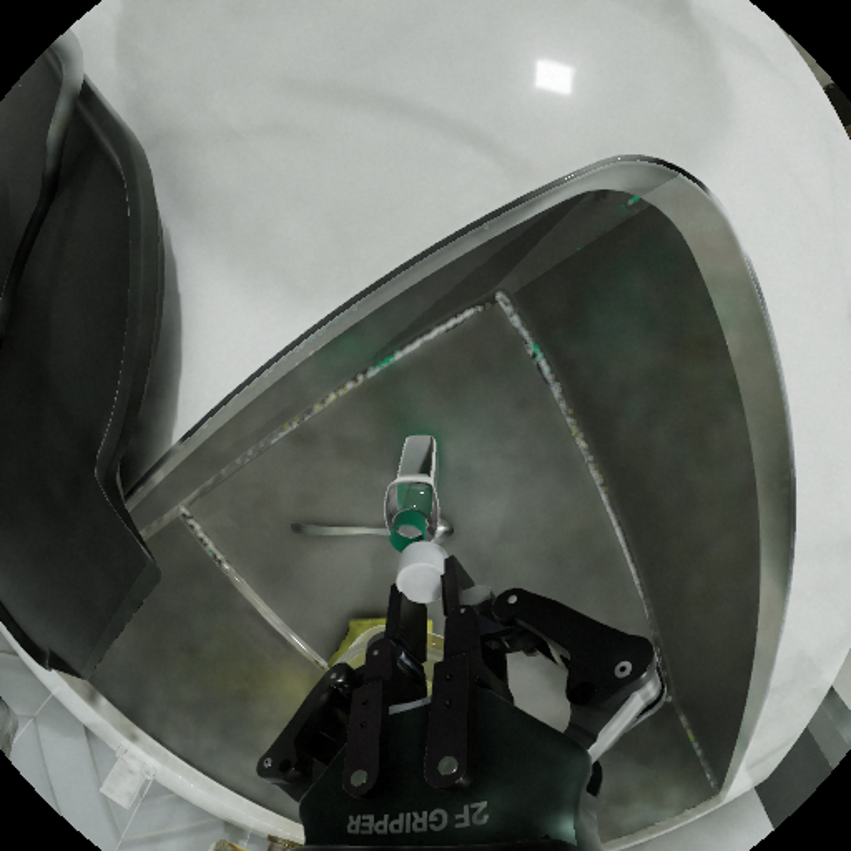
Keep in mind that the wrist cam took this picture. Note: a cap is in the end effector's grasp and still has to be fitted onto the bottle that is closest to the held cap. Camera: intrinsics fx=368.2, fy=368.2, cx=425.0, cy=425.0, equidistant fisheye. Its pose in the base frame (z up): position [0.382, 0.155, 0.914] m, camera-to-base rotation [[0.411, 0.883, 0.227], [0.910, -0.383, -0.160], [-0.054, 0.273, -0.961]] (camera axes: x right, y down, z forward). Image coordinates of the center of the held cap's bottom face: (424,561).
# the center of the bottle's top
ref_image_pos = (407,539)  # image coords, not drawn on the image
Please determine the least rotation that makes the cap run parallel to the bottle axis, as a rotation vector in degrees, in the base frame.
[1, 1, 0]
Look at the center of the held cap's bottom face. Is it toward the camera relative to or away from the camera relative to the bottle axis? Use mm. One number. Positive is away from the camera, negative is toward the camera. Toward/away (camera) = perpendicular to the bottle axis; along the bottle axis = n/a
-8.0
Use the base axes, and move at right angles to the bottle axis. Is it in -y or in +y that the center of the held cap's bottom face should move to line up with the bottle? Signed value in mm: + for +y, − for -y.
-12.9
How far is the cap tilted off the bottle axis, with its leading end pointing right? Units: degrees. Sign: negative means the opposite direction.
0
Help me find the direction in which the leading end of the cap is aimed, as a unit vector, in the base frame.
[0.01, -0.01, -1.00]
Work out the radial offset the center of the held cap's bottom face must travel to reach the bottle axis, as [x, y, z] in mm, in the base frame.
[1.5, -12.9, 0.0]
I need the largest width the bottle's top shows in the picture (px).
36
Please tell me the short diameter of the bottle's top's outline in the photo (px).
29
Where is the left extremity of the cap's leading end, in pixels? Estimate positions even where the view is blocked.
(400,557)
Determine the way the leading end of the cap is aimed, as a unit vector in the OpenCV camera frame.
[0.05, -0.25, 0.97]
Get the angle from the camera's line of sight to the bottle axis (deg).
34
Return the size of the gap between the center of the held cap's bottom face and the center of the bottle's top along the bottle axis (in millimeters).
28.6
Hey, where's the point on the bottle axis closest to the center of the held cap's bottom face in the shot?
(401,570)
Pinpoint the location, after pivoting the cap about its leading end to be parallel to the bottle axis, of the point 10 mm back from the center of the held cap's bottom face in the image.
(423,574)
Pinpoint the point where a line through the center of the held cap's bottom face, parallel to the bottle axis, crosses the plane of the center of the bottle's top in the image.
(427,529)
